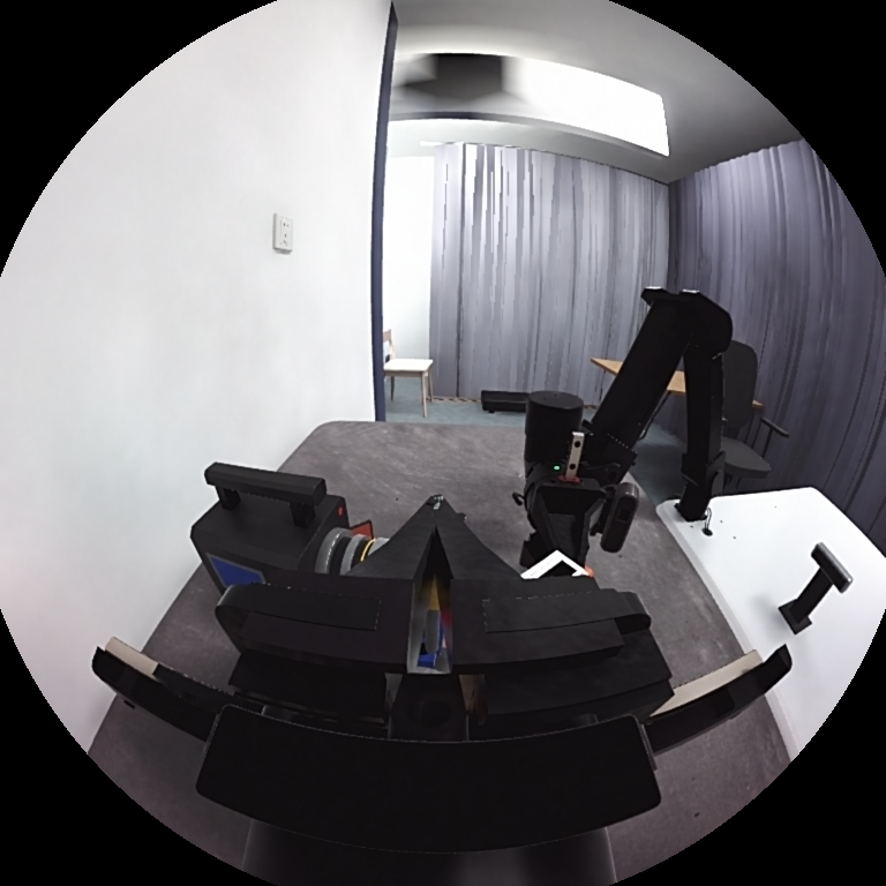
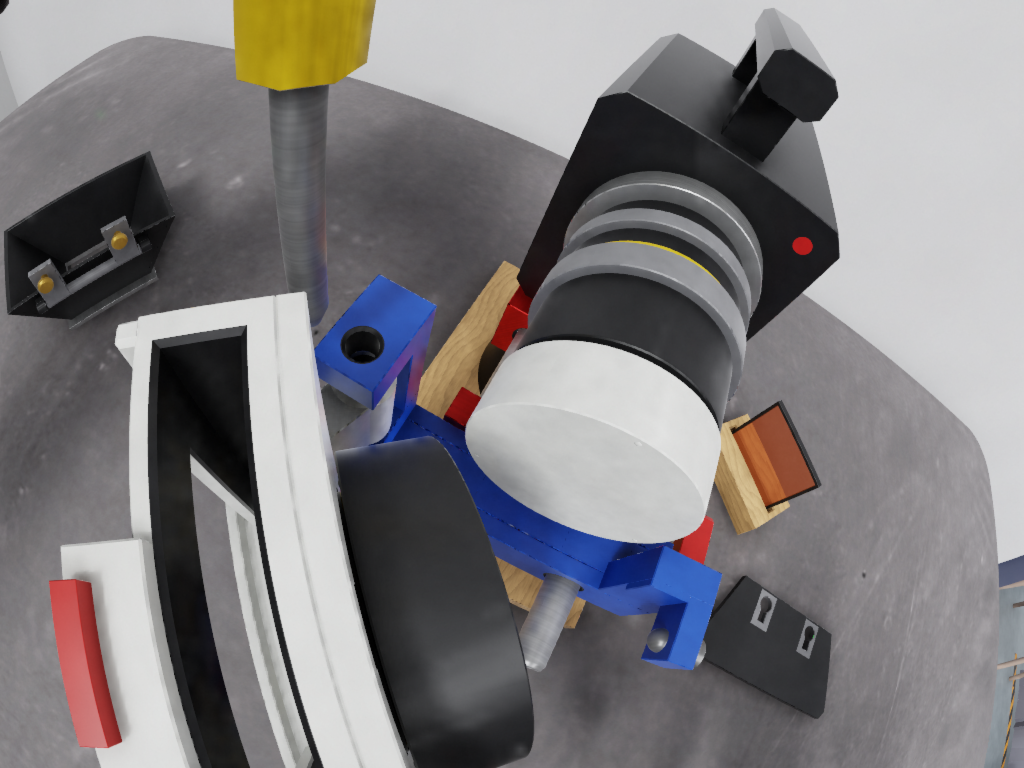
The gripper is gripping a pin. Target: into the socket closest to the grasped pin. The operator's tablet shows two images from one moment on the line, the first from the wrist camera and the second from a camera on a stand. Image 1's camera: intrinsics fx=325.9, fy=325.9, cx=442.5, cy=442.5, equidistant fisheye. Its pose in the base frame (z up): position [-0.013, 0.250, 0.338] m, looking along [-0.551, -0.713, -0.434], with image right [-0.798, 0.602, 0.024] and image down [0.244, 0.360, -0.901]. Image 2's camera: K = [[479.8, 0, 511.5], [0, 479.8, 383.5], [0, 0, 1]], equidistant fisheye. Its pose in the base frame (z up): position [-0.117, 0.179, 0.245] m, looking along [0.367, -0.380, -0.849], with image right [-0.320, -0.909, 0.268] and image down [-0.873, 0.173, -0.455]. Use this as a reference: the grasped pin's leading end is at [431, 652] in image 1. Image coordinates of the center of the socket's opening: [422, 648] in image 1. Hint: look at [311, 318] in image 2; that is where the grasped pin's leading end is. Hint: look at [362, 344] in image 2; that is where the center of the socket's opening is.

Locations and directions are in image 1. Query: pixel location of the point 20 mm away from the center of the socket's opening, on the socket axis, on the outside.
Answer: [421, 632]
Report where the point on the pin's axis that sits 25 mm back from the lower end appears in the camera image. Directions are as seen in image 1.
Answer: [432, 628]
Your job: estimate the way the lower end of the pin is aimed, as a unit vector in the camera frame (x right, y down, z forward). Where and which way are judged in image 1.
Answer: [-0.03, 0.91, 0.42]
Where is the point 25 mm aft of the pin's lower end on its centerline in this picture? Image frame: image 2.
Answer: [302, 222]
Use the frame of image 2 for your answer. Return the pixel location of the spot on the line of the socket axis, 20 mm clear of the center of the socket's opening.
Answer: [363, 284]
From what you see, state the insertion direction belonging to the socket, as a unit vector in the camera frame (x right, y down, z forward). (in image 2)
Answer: [-0.27, 0.46, 0.85]
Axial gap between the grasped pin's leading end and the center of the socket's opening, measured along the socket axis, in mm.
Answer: 11.6 mm
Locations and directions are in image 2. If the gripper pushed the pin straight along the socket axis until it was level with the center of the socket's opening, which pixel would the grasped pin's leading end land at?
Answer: [316, 350]
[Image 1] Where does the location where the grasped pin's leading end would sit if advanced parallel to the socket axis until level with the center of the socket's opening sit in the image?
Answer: [431, 660]
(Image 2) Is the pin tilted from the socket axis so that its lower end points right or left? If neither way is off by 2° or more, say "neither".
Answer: neither
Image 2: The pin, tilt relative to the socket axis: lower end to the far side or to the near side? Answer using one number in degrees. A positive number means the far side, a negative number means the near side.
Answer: 1
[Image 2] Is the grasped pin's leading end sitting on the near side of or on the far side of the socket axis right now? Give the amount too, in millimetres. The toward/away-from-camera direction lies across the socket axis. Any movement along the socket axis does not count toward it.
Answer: 0.6 mm to the near side
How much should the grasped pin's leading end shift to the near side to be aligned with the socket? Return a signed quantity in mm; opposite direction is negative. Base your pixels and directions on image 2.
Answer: -0.6
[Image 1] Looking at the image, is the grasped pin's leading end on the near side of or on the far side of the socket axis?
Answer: near side
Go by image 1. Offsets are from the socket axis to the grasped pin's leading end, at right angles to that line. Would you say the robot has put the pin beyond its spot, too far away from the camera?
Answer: No
